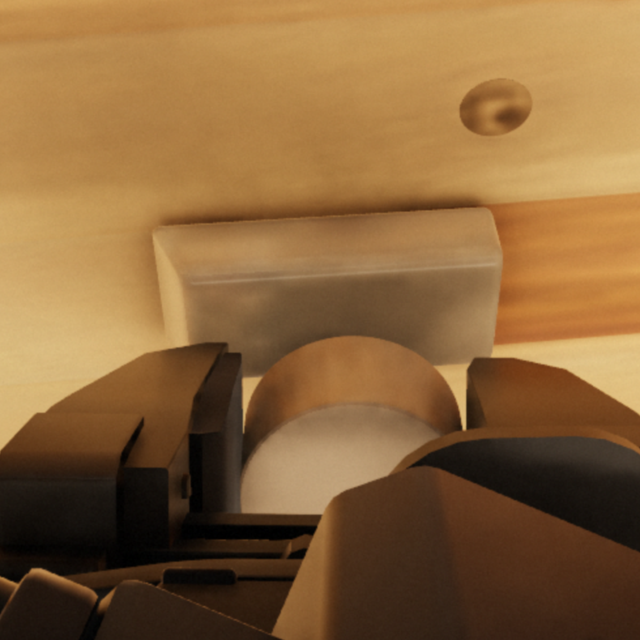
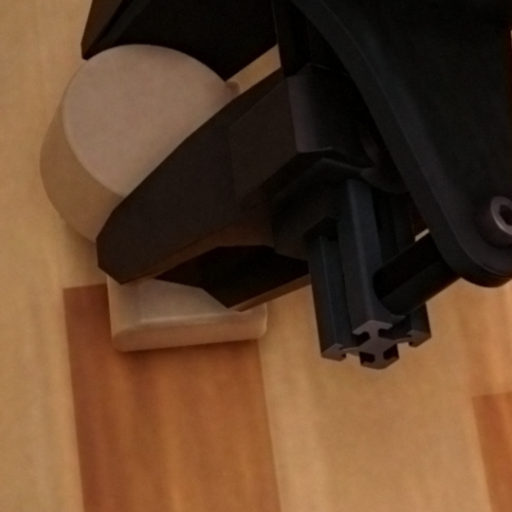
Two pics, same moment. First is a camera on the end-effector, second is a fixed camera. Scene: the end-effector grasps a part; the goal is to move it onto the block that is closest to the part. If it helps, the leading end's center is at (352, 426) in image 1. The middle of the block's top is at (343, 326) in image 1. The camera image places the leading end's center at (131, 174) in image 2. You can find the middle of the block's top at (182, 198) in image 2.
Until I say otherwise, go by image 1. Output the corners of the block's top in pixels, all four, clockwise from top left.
(178, 279), (506, 258), (493, 368), (192, 389)
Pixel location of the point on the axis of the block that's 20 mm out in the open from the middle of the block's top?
(359, 457)
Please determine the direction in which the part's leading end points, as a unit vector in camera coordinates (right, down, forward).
[0.02, -0.38, 0.92]
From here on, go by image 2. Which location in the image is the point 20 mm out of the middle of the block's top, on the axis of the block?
(180, 139)
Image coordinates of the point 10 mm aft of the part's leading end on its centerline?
(149, 139)
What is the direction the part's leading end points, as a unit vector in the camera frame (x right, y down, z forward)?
[-0.40, 0.50, 0.77]
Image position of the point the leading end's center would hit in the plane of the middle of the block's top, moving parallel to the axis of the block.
(133, 204)
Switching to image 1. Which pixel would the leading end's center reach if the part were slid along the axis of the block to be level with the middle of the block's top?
(344, 363)
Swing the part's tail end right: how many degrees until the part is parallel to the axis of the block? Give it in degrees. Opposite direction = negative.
+3
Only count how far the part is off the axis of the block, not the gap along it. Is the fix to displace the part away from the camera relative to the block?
No
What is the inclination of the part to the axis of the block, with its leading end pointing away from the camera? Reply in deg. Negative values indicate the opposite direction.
+18
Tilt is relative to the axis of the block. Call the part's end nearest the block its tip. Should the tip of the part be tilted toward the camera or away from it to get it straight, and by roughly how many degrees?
Toward the camera, 18°
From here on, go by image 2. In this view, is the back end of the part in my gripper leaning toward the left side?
No
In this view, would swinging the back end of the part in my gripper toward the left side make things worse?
No
